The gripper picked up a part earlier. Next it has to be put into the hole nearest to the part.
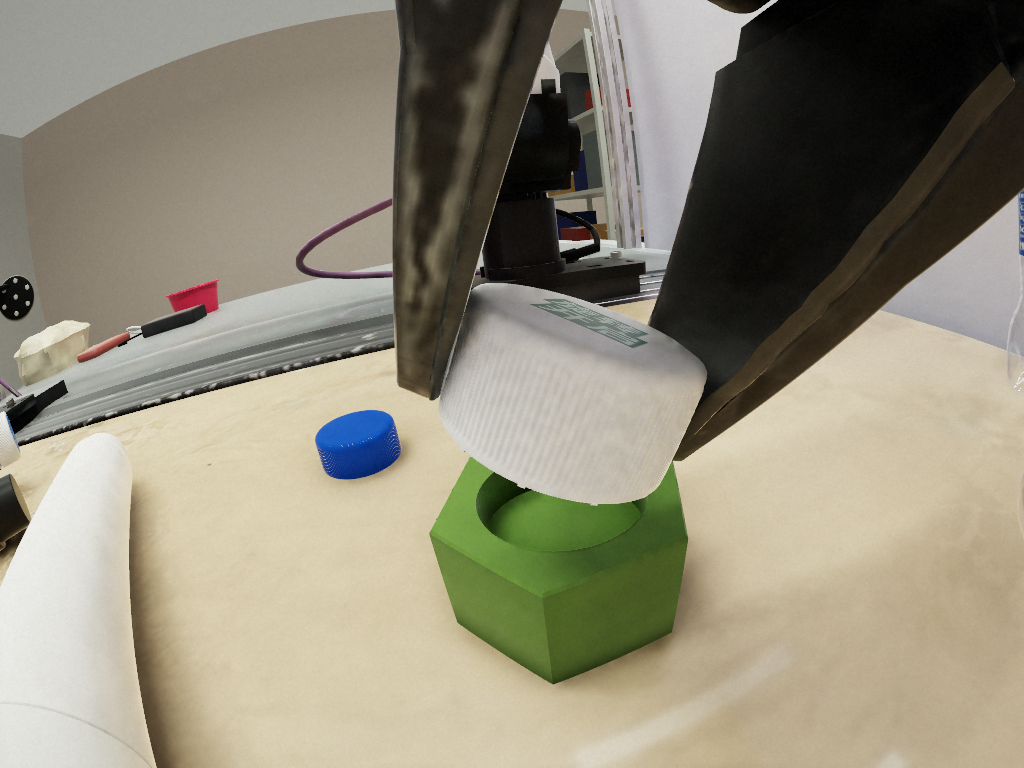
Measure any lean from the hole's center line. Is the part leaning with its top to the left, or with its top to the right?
Top to the right
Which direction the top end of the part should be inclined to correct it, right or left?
It should be inclined to the left.
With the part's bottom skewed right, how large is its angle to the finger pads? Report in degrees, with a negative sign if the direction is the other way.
0.8
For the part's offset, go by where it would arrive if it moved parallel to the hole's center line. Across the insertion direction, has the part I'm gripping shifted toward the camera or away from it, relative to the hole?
It has shifted toward the camera.
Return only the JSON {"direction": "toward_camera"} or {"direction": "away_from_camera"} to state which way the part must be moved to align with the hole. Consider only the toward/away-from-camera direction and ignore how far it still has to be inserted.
{"direction": "away_from_camera"}
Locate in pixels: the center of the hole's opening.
x=561, y=492
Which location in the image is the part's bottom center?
x=553, y=431
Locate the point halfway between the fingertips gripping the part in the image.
x=566, y=433
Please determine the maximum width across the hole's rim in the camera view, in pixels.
173
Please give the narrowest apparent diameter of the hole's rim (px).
102
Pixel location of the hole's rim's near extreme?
x=566, y=551
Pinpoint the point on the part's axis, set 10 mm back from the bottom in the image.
x=579, y=360
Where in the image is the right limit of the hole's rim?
x=646, y=483
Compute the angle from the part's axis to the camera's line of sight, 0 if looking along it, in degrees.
64.9
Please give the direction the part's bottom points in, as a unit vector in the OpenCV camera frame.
[-0.27, 0.89, 0.36]
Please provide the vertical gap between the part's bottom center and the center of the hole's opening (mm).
21.1
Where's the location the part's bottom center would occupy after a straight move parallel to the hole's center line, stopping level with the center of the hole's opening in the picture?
x=563, y=551
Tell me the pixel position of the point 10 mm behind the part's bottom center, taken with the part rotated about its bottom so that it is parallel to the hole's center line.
x=546, y=357
